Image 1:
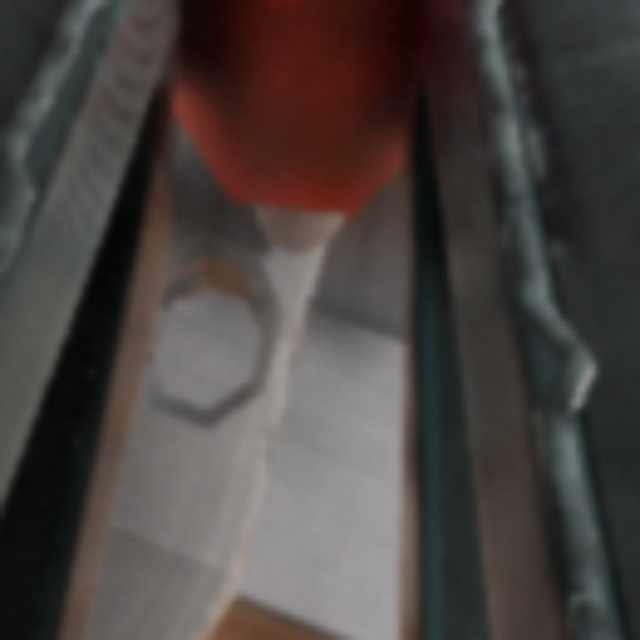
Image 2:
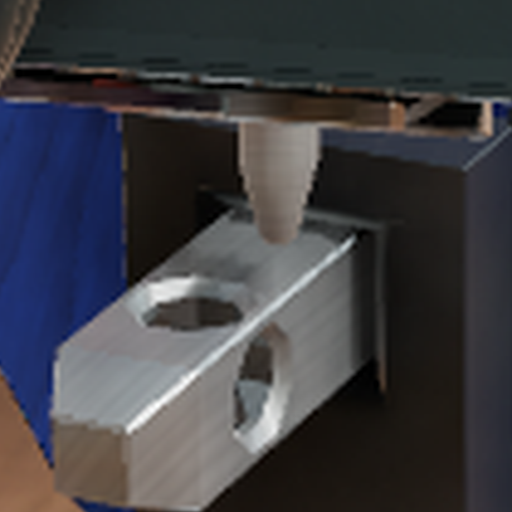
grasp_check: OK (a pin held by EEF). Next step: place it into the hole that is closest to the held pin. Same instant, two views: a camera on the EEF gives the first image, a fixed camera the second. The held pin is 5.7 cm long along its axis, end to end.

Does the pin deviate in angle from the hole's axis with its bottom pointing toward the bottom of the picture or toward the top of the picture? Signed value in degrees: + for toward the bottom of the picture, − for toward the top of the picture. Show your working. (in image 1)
Bottom at (298, 232)
30 mm back along its center line: (310, 25)
If it were straight, that would be at (307, 88)
The difference has a component of 64.5 px toward the top of the picture
At about 22.29 px/mm, that's 64.5 / 22.29 = 2.9 mm
Its tail end leans asin(2.9 / 30) = 6° that way, so its bottom points toward the bottom of the picture
Answer: 6
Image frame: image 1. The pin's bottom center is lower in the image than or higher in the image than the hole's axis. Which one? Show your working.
Bottom at (298, 232), hole at (206, 325)
Gap along the axis ≈ 3.4 mm
Pushed straight in, it lands at (297, 246)
Its miss has a component of 80.9 px toward the top of the picture
Scale that way ≈ 20.04 px/mm
Offset = 80.9 / 20.04 = 4.0 mm
Answer: higher
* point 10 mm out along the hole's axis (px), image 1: (203, 289)
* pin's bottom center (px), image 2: (278, 241)
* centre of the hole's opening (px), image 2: (192, 304)
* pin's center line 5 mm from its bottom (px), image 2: (278, 174)
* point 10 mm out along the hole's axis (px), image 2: (189, 173)
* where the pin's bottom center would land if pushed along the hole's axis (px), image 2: (279, 285)
